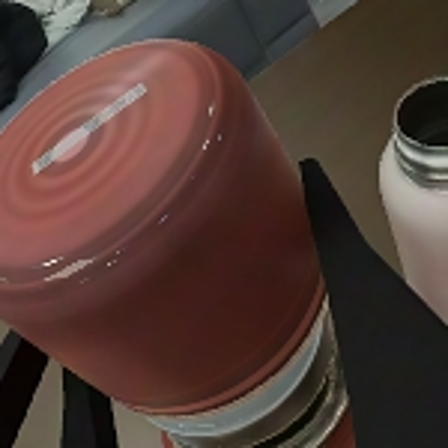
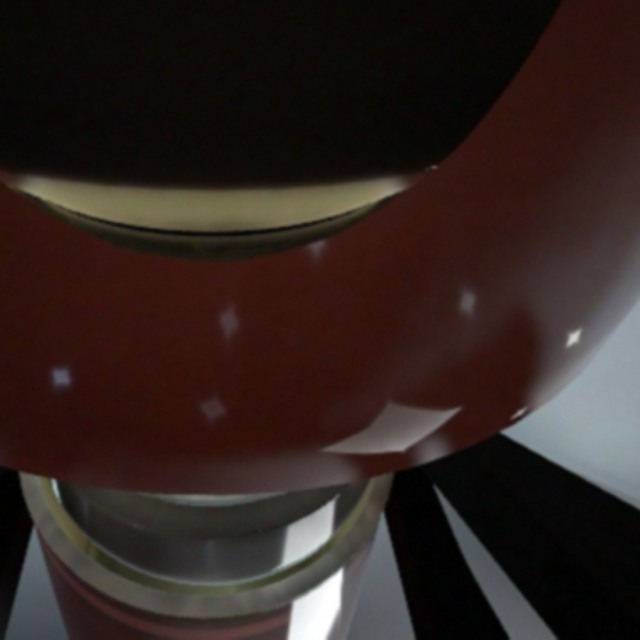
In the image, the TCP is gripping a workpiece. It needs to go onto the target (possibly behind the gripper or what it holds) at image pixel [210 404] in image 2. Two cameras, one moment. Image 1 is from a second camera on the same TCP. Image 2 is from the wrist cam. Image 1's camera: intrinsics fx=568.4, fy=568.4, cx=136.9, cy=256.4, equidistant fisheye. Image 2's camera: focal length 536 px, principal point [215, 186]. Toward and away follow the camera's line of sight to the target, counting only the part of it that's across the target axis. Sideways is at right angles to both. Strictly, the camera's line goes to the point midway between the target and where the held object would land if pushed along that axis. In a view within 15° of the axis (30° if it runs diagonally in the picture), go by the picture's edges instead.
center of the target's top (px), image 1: [212, 328]
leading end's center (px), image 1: [198, 286]
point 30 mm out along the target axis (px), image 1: [149, 252]
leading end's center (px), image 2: [207, 404]
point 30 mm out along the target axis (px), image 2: [208, 506]
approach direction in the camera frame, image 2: [0.02, -0.85, -0.52]
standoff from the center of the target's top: 8.5 mm
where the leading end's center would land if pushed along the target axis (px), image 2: [208, 372]
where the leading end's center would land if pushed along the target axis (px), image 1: [213, 306]
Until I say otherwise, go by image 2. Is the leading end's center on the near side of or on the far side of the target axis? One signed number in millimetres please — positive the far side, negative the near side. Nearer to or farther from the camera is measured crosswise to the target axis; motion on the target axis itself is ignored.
6.3
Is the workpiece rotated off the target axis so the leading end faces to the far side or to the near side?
far side
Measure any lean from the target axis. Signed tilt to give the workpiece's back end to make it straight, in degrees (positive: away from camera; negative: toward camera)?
+4°
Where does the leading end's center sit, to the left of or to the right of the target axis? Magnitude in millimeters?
left, 0.4 mm
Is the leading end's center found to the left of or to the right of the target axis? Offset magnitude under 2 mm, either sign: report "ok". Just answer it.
ok
